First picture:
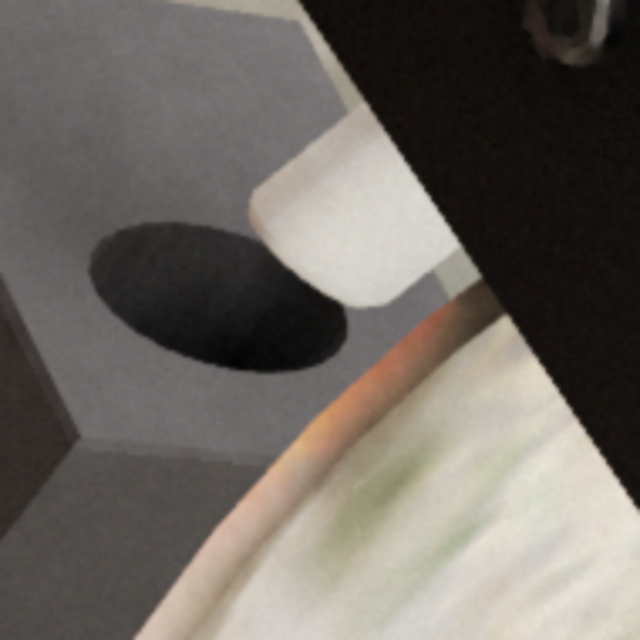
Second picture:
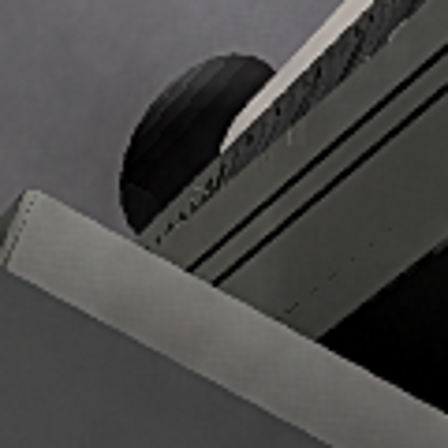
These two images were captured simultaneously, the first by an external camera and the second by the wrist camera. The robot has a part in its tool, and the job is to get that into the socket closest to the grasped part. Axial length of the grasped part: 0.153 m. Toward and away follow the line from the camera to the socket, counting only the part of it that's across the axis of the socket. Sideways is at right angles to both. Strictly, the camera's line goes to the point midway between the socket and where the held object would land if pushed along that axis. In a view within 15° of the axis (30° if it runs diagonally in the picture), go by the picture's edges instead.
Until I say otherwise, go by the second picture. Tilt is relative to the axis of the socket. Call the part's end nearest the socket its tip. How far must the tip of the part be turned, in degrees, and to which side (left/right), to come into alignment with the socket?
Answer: 12 degrees, right

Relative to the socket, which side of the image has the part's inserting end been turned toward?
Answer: Left

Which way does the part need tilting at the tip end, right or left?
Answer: Right

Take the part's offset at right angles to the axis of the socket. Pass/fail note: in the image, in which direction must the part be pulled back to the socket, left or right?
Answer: Left

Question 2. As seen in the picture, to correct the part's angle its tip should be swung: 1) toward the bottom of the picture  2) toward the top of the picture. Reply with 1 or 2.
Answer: 2

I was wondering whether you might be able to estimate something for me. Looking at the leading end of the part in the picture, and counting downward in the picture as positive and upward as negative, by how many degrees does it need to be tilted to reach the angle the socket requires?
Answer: -15°

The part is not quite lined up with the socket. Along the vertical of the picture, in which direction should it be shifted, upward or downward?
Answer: Upward

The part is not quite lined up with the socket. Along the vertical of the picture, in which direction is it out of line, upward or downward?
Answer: Downward
